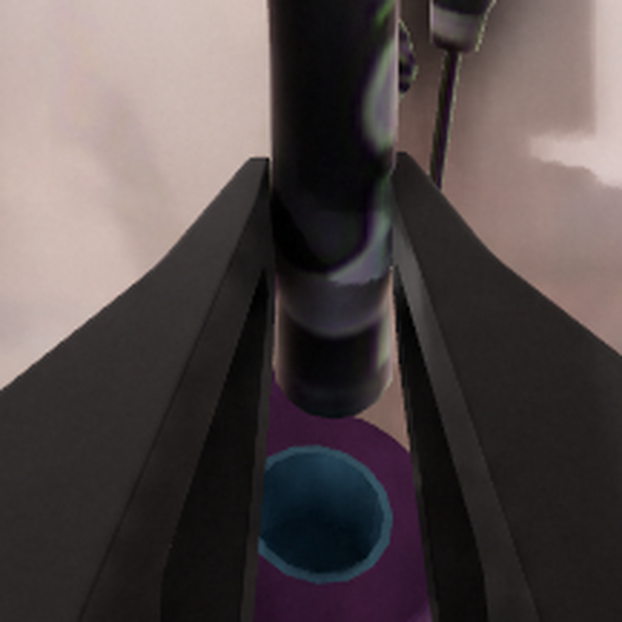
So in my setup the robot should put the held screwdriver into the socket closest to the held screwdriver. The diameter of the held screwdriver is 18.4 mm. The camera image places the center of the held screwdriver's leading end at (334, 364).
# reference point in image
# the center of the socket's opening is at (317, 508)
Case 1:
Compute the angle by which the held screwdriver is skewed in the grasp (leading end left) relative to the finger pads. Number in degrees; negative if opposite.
2
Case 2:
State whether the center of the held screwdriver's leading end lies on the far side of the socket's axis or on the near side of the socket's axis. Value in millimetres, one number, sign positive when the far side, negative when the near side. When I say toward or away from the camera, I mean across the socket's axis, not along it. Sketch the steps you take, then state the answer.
Leading end at (334, 364), socket at (317, 508)
Gap along the axis ≈ 16.9 mm
Pushed straight in, it lands at (321, 457)
Its miss has a component of 50.0 px to the far side
Scale that way ≈ 5.64 px/mm
Offset = 50.0 / 5.64 = 8.9 mm
So: 8.9
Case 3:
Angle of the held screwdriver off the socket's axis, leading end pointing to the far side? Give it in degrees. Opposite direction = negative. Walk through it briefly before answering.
If it were straight, the held screwdriver would be seen about 51° from end-on
It's seen about 34° from end-on
Its rear end leans 51 - 34 = 17° to the near side, so its leading end points to the far side
So: 17
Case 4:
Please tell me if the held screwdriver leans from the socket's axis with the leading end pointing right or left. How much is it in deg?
right, 5 deg
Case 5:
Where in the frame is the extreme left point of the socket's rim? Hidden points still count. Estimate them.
(252, 494)
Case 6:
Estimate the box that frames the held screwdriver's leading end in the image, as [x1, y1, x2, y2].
[274, 312, 393, 424]
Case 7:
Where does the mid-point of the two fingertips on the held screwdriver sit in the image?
(330, 189)
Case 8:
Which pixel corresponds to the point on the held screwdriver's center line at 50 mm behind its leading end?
(332, 109)
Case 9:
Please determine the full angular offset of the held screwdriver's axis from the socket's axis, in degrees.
17 deg
